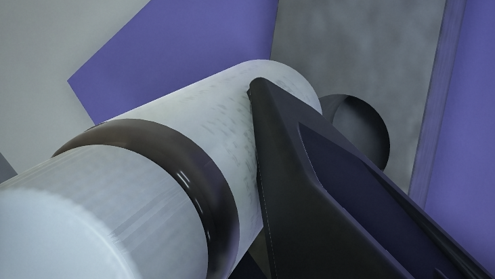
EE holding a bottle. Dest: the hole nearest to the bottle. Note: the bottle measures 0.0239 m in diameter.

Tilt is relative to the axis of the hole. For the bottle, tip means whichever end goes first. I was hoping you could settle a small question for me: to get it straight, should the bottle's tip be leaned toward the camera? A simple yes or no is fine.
Yes

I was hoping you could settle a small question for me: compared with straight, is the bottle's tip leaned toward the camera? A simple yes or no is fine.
No

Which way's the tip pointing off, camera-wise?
Away from the camera.

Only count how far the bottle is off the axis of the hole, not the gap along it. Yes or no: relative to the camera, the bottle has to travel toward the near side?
Yes

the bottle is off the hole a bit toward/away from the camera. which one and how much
away, 3 mm

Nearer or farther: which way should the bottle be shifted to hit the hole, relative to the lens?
Nearer

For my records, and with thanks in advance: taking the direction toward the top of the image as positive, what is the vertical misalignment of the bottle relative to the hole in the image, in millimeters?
+11 mm

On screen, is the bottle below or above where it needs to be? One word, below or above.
above

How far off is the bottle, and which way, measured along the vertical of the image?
11 mm toward the top

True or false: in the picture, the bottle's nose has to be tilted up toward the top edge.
False

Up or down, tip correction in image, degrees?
Down 9°

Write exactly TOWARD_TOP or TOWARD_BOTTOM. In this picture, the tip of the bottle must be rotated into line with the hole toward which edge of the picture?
TOWARD_BOTTOM
